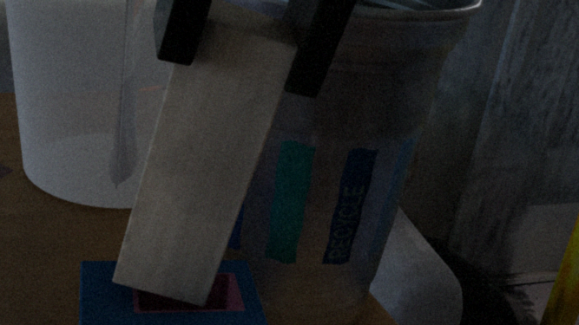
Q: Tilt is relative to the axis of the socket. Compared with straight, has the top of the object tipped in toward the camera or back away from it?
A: It has tipped 6 degrees in toward the camera.
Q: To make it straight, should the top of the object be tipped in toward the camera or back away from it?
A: It should be tipped 6 degrees back away from the camera.
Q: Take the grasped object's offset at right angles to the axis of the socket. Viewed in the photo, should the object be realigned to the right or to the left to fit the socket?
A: Right
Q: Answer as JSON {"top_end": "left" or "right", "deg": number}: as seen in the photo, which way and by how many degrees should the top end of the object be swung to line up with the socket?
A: {"top_end": "left", "deg": 10}
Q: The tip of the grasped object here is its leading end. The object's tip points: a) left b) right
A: a
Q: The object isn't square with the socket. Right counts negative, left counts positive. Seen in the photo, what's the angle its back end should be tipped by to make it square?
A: 10°
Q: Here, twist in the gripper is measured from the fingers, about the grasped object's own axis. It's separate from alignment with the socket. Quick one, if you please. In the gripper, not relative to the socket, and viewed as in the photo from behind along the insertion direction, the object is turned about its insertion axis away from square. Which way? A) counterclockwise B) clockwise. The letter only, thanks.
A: B
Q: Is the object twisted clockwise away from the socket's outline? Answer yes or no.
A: Yes
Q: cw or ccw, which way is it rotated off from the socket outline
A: cw
